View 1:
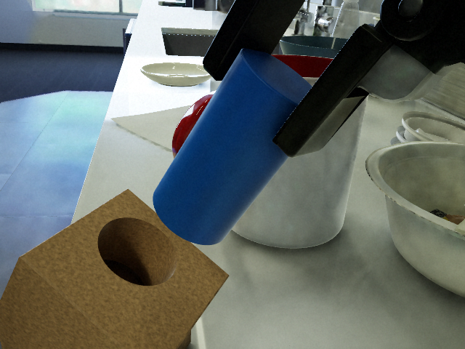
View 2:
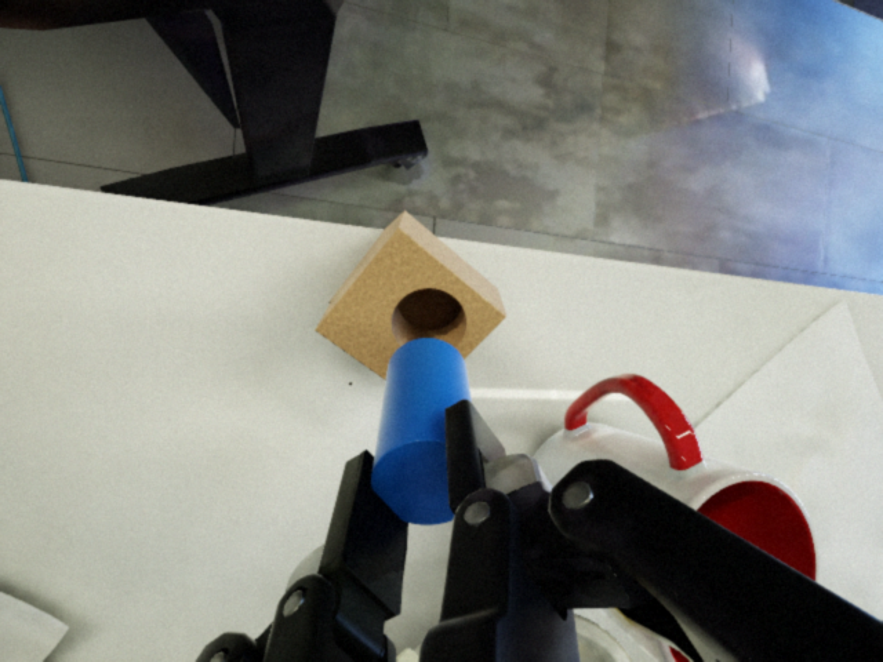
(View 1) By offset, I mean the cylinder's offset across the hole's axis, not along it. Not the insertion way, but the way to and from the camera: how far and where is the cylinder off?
4 mm too far from the camera
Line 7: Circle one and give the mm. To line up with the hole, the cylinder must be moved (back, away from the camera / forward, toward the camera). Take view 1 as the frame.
Forward, toward the camera, 4 mm
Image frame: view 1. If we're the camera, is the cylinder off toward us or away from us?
away from us
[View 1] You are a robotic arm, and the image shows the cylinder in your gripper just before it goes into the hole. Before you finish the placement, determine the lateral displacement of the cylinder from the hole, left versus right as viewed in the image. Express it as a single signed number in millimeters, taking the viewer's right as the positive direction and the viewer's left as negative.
+8 mm
